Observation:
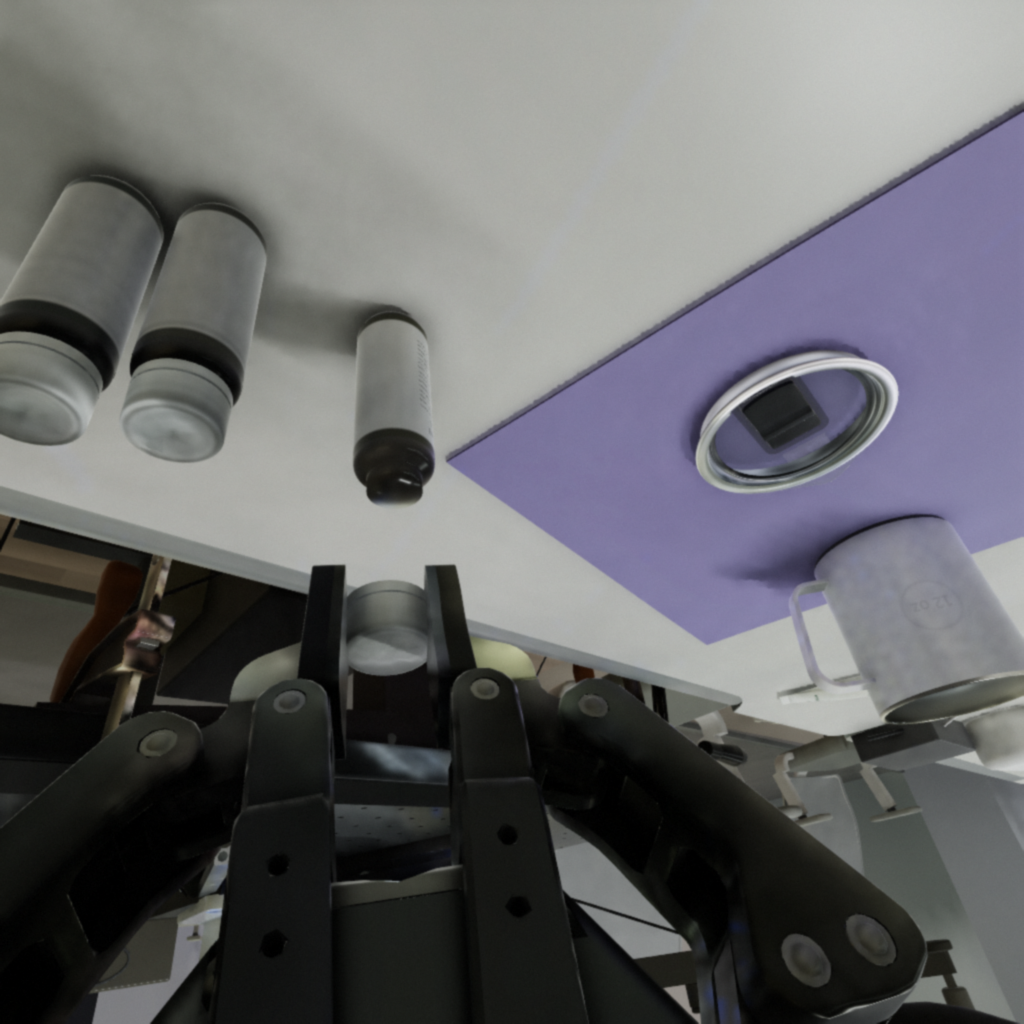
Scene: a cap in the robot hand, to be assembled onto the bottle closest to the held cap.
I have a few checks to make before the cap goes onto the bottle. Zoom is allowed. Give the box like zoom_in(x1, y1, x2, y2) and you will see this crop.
zoom_in(230, 430, 530, 730)
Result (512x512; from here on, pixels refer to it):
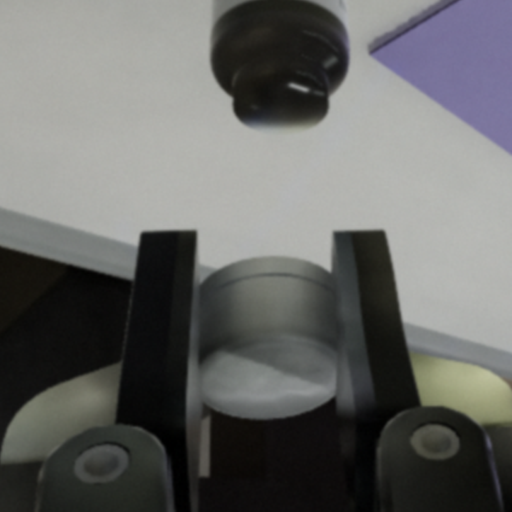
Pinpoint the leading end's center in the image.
[269, 300]
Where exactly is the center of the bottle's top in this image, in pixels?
[281, 106]
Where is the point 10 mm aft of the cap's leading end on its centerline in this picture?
[270, 359]
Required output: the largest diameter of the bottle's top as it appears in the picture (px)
97 px
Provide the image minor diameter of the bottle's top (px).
58 px
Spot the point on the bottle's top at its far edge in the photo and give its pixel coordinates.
[281, 134]
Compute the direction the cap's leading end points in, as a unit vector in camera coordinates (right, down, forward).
[-0.16, -0.70, 0.69]
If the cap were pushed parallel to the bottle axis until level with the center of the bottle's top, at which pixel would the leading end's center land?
[268, 93]
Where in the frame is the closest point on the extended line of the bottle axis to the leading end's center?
[284, 311]
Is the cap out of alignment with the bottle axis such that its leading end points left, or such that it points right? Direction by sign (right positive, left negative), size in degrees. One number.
-1
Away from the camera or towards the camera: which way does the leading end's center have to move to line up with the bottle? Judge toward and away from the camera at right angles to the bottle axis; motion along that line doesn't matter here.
away
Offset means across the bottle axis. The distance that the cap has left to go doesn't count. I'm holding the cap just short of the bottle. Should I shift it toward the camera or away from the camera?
I should shift it away from the camera.
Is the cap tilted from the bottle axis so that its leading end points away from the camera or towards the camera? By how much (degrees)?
away, 10 deg
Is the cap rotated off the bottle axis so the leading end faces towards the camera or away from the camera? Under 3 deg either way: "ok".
away
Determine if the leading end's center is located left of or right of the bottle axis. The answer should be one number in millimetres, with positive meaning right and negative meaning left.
-2.1
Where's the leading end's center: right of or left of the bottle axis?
left
